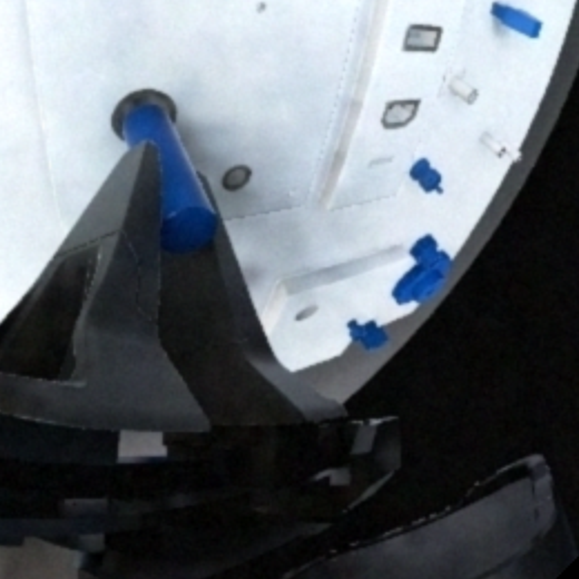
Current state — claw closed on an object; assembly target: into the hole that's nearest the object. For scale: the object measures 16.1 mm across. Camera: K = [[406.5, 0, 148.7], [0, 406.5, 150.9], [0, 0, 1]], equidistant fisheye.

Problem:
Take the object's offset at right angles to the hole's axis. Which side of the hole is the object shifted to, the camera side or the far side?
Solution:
The far side, 2 mm.
